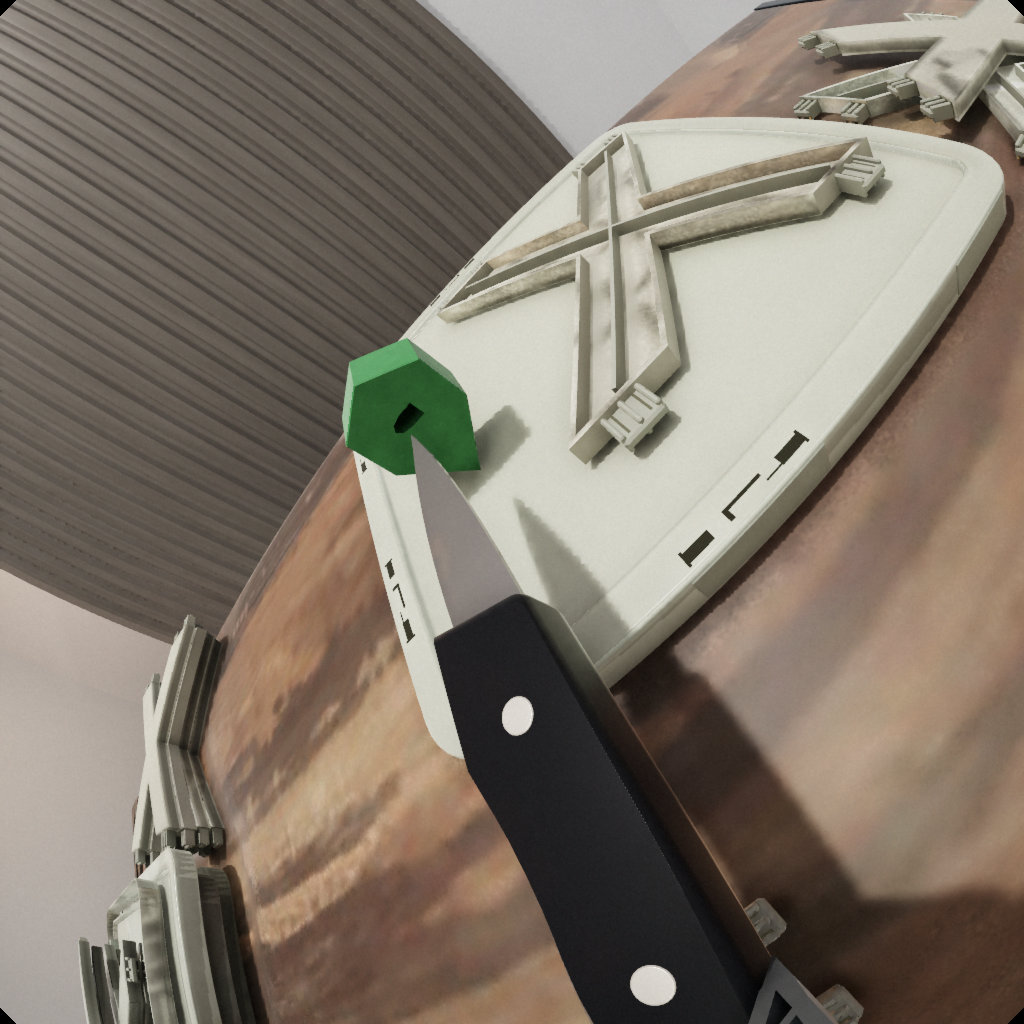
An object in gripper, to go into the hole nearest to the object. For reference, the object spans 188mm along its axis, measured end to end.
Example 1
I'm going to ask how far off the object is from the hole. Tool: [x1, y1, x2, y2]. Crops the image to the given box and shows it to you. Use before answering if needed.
[330, 350, 480, 500]
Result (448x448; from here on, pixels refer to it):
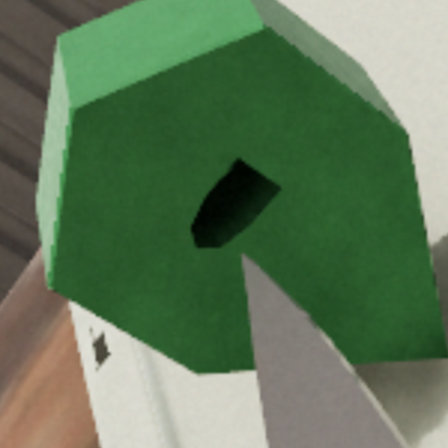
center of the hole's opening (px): (227, 211)
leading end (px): (245, 256)
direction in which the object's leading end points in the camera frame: [-0.34, -0.59, 0.73]
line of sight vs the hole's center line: 28°
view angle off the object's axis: 30°
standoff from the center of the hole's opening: 0.0154 m
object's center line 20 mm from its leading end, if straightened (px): (289, 369)
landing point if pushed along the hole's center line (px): (218, 186)
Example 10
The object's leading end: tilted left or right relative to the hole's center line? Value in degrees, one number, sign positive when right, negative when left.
0
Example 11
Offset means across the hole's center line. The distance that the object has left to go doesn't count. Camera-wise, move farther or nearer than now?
Farther
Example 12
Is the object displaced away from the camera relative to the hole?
No
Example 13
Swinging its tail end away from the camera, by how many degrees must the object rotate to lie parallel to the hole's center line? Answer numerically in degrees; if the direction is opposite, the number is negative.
0
